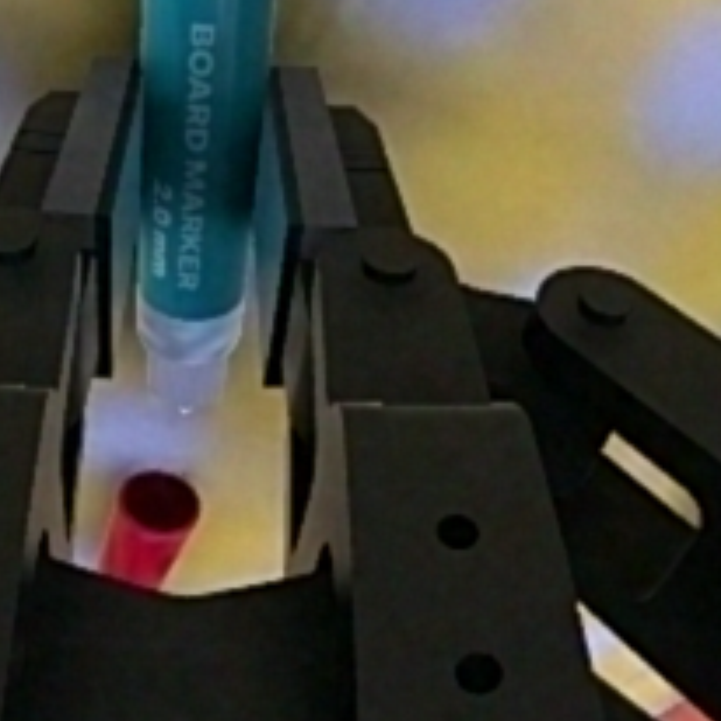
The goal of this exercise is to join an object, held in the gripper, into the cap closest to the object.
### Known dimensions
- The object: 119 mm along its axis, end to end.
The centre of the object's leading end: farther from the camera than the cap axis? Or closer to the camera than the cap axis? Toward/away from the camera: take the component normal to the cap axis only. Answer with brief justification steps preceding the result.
Leading end at (184, 409), cap at (160, 501)
Gap along the axis ≈ 31.6 mm
Pushed straight in, it lands at (146, 510)
Its miss has a component of 12.8 px closer to the camera
Scale that way ≈ 4.08 px/mm
Offset = 12.8 / 4.08 = 3.1 mm
Answer: closer
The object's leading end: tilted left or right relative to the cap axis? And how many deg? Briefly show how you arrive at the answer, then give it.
Leading end at (184, 409)
50 mm back along its center line: (198, 155)
If it were straight, that would be at (268, 163)
The difference has a component of 68.7 px left
At about 7.6 px/mm, that's 68.7 / 7.6 = 9.0 mm
Its back end leans asin(9.0 / 50) = 10° that way, so its leading end points right
Answer: right, 10°
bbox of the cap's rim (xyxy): [124, 474, 195, 530]
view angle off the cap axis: 36°
